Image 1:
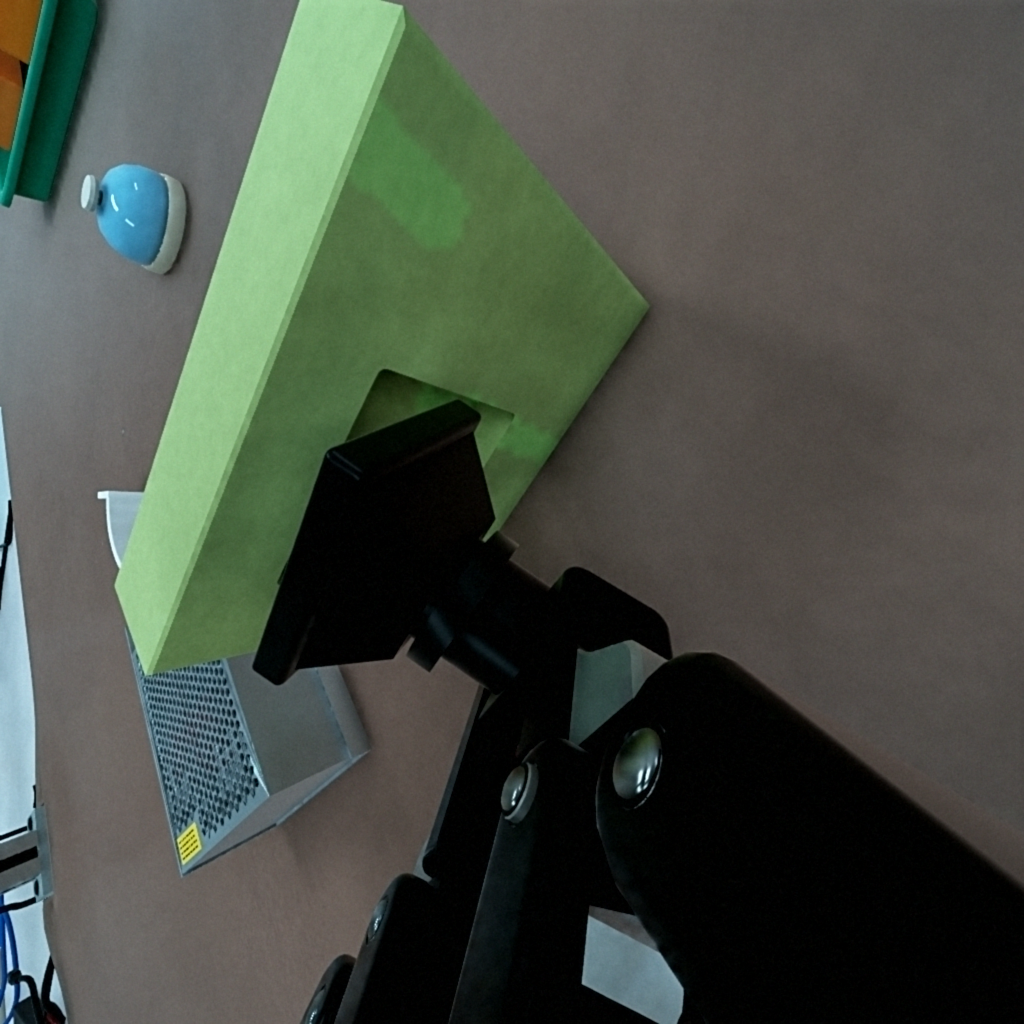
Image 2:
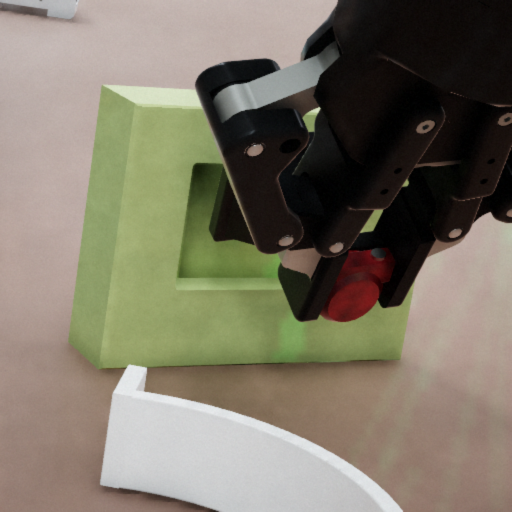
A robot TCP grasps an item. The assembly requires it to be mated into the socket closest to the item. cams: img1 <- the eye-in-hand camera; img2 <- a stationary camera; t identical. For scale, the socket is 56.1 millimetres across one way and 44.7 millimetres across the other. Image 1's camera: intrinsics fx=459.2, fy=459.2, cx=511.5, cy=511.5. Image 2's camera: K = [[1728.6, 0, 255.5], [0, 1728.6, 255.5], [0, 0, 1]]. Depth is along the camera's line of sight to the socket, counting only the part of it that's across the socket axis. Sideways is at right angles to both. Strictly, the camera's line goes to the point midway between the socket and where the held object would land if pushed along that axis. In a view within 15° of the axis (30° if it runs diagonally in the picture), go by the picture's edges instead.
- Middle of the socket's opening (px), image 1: (405, 493)
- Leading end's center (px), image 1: (357, 525)
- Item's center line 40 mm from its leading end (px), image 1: (527, 648)
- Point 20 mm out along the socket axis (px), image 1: (451, 547)
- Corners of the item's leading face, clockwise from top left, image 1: (322, 445), (457, 394), (374, 564), (246, 669)
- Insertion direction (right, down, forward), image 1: [-0.63, -0.63, 0.45]
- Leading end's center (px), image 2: (287, 176)
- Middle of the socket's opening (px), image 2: (256, 228)
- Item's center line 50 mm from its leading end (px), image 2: (346, 280)
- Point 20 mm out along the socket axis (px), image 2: (284, 245)
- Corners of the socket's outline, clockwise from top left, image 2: (193, 162), (336, 167), (315, 289), (174, 290)
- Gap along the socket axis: 13 mm
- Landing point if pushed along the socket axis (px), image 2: (268, 166)
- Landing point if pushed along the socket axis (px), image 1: (326, 483)

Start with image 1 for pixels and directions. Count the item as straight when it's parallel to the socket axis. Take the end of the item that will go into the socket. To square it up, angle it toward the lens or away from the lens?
Away from the lens

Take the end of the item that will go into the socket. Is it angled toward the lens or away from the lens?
Toward the lens

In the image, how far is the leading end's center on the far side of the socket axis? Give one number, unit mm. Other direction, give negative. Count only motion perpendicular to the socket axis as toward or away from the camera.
-18

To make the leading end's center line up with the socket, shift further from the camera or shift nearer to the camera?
Further

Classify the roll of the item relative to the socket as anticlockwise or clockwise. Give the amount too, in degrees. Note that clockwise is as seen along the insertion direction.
Anticlockwise, 10°

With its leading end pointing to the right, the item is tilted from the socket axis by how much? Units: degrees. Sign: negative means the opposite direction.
-15

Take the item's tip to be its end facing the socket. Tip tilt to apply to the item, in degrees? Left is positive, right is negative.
-15°

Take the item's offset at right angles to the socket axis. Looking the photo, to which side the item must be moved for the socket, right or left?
Right

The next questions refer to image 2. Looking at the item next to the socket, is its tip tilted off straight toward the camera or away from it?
Its tip is tilted off toward the camera.
